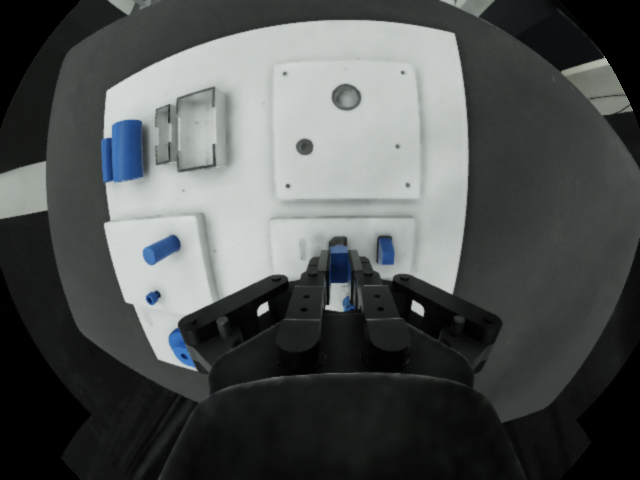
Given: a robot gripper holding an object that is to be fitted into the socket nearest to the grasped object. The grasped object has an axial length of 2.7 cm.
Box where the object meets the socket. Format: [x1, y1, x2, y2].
[290, 210, 390, 310]
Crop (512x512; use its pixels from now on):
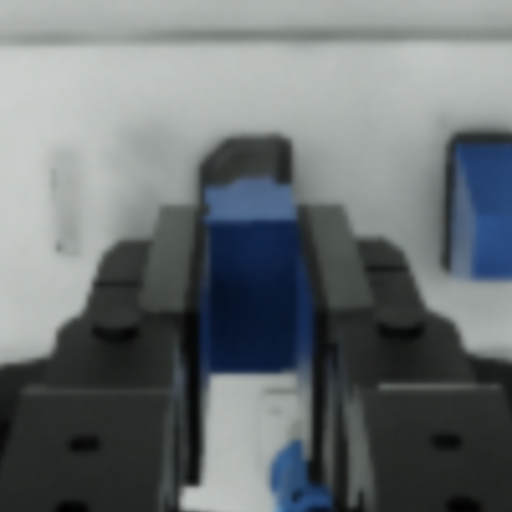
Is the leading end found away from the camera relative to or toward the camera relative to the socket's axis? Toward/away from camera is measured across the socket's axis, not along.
Away
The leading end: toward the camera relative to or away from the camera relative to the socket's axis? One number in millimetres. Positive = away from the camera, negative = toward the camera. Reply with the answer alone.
+2
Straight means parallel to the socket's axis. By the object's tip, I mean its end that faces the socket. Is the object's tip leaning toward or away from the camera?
It's leaning away from the camera.
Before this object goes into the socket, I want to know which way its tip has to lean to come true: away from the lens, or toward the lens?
Toward the lens
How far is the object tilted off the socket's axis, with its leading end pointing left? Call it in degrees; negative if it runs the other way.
+1
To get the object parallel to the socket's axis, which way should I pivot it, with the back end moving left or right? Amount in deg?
Left, 1°
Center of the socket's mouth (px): (246, 207)
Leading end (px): (248, 234)
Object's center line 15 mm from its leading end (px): (250, 267)
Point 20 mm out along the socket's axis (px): (245, 255)
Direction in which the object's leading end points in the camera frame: [0.06, -0.23, 0.97]
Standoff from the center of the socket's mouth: 5 mm
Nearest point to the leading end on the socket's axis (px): (245, 219)
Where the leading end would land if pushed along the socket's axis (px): (248, 222)
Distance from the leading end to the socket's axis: 2 mm
